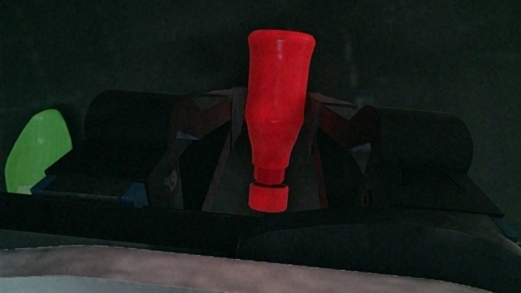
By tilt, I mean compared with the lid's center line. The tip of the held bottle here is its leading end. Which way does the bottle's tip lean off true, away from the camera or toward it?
Away

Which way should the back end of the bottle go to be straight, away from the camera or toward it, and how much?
Away from the camera, 15 degrees.

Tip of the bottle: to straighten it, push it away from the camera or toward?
Toward
